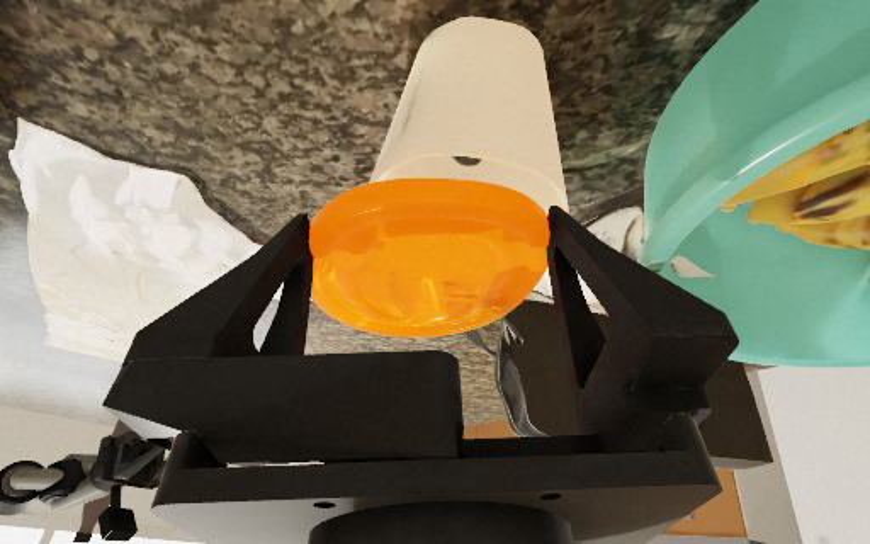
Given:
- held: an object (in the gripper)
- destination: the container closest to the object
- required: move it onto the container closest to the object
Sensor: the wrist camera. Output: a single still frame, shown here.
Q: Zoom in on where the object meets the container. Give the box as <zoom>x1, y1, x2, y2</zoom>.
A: <zoom>250, 20, 680, 450</zoom>
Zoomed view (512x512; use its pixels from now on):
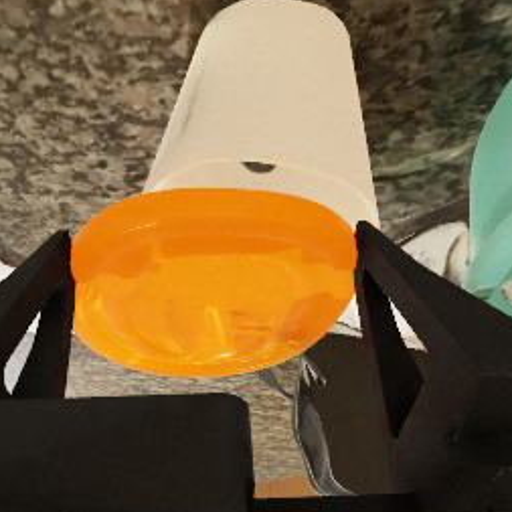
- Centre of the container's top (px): (241, 270)
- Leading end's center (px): (204, 296)
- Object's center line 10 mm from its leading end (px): (204, 321)
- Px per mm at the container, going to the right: 2.6
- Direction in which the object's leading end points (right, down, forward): [-0.03, -0.90, 0.44]
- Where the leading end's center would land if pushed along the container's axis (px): (208, 261)
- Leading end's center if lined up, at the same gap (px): (238, 305)

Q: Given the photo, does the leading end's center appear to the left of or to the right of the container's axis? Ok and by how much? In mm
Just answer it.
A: Left, 13.1 mm

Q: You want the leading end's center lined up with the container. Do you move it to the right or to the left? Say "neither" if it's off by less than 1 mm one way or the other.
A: Right

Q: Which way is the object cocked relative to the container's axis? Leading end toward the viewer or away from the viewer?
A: Toward

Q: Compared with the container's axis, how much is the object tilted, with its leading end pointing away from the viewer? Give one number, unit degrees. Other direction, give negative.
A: -4
